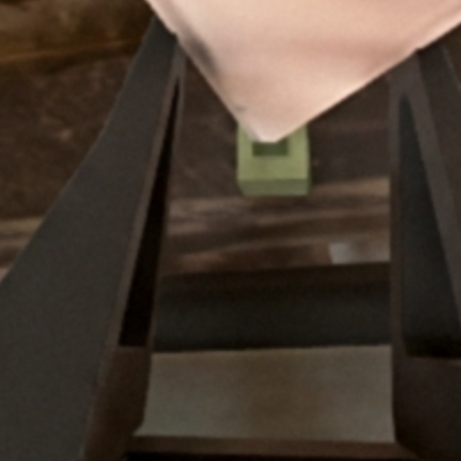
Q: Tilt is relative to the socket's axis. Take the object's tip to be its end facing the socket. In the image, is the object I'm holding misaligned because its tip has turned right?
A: No
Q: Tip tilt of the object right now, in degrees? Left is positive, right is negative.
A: +5°
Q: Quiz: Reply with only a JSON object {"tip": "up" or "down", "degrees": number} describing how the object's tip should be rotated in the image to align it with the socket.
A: {"tip": "down", "degrees": 5}
